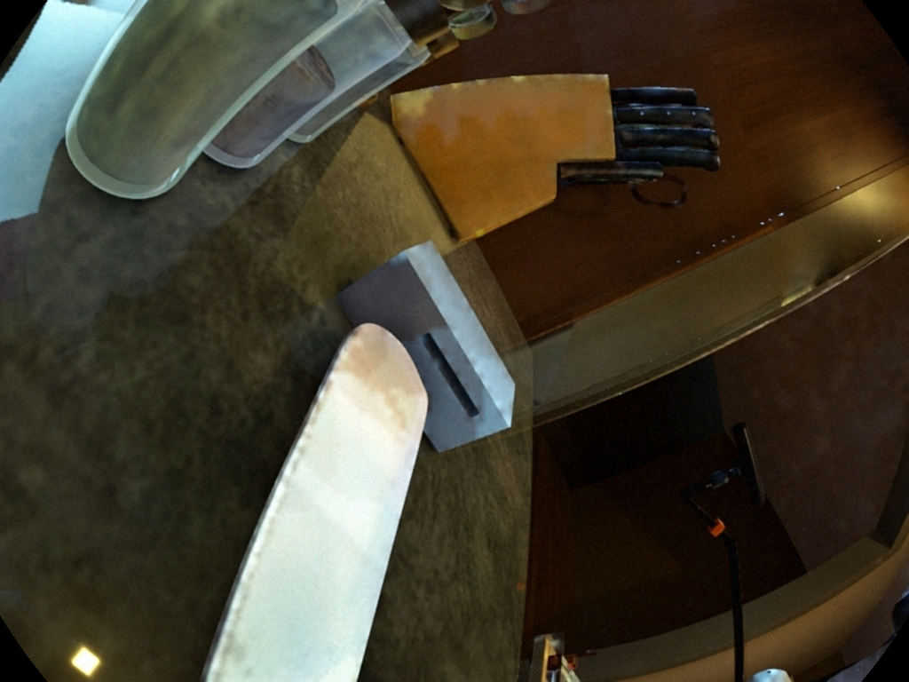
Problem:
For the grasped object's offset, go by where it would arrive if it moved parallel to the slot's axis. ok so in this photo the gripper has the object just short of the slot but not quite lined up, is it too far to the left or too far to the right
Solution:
too far to the left
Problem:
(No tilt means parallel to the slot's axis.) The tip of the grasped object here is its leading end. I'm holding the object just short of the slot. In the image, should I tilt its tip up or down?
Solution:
Down
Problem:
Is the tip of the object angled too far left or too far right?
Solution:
Too far left
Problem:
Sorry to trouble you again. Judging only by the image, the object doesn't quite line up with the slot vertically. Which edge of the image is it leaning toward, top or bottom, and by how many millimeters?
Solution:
Top, 15.1 mm
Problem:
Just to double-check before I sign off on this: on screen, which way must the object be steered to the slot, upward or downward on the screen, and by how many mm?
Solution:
Downward, 15.1 mm
